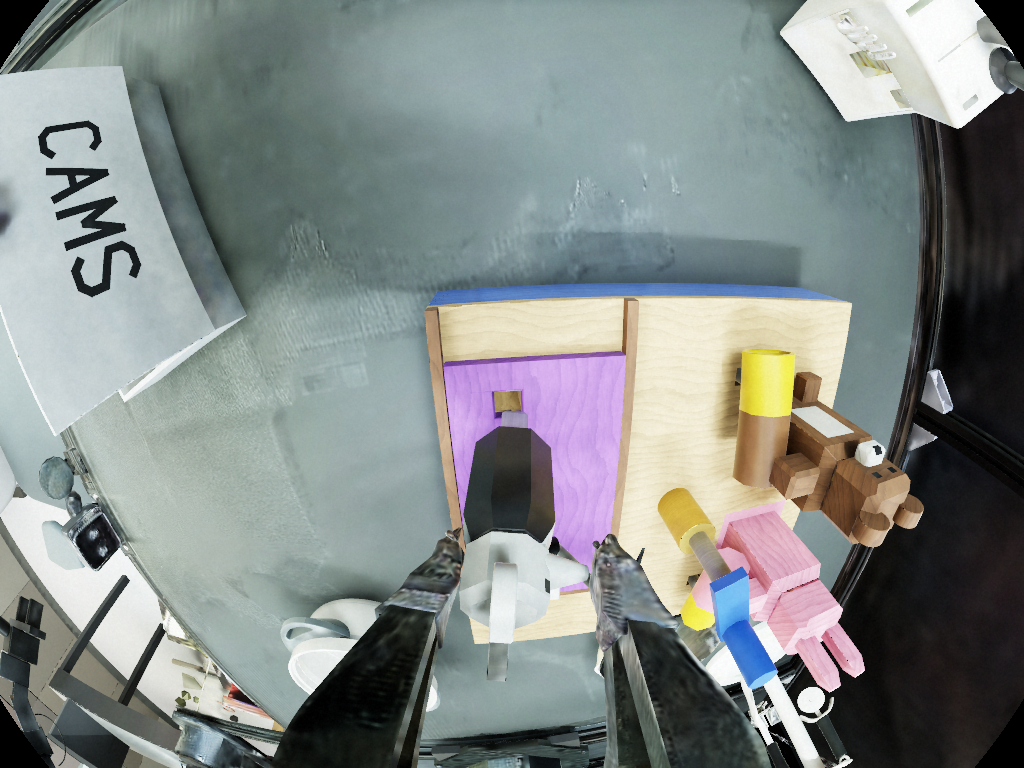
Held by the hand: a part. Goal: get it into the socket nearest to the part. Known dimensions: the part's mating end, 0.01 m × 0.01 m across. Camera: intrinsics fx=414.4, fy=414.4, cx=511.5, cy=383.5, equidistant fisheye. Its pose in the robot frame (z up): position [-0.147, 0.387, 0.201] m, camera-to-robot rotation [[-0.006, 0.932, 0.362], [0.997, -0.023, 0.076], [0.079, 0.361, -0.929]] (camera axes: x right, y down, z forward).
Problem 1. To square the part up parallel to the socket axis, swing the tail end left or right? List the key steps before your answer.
Leading end at [514, 418]
50 mm back along its center line: [509, 510]
If it were straight, that would be at [529, 492]
The difference has a component of 23.0 px left
At about 3.36 px/mm, that's 23.0 / 3.36 = 6.8 mm
Its tail end leans asin(6.8 / 50) = 8° that way, so its leading end points right
Answer: right
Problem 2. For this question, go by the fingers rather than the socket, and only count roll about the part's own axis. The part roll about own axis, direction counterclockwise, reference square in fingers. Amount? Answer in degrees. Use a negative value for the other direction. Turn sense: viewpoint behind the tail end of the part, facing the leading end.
1
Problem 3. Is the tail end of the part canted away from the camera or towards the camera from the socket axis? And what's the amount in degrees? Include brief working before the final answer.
If it were straight, the part would be seen about 26° from end-on
It's seen about 34° from end-on
Its tail end leans 34 - 26 = 8° away from the camera, so its leading end points towards the camera
Answer: away, 8°
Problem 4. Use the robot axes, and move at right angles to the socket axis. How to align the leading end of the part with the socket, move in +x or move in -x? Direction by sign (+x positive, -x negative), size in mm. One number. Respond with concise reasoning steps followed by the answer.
Move right ≈ -1.5 mm, along [-0.17, 0.99, 0.00]
Move away from the camera ≈ -4.6 mm, along [0.99, 0.17, 0.00]
x: -1.5 × -0.17 + -4.6 × 0.99 = -4.3 mm
Answer: -4.3
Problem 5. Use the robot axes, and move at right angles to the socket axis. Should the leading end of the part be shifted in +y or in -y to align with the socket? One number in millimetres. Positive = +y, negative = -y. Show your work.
Move right ≈ -1.5 mm, along [-0.17, 0.99, 0.00]
Move away from the camera ≈ -4.6 mm, along [0.99, 0.17, 0.00]
y: -1.5 × 0.99 + -4.6 × 0.17 = -2.3 mm
Answer: -2.3
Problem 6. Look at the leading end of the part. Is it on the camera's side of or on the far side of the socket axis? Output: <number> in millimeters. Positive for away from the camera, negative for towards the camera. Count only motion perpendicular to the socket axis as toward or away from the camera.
4.6
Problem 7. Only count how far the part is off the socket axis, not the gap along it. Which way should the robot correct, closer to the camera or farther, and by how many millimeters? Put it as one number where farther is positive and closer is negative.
-4.6 mm
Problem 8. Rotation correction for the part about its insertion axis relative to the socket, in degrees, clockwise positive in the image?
-6
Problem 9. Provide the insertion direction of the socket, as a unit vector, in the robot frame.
[0.00, 0.00, -1.00]
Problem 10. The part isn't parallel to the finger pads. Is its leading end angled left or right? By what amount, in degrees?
0°
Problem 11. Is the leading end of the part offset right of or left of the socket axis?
right
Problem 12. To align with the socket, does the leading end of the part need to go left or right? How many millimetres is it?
left, 1.5 mm
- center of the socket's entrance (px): [508, 404]
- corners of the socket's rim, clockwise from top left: [493, 392], [522, 390], [523, 416], [494, 418]
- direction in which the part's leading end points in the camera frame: [0.04, -0.50, 0.87]
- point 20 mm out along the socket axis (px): [512, 427]
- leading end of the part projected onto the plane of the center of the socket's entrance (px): [513, 414]
